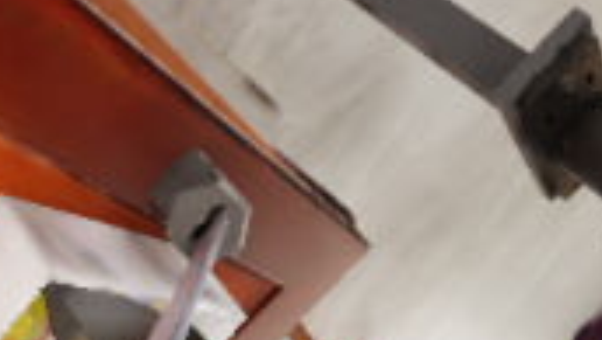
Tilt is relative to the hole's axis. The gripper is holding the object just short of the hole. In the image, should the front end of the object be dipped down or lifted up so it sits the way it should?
down
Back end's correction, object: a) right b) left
b
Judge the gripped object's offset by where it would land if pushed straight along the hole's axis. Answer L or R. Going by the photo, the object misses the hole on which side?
R
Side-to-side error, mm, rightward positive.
2.7 mm
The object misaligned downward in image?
Yes
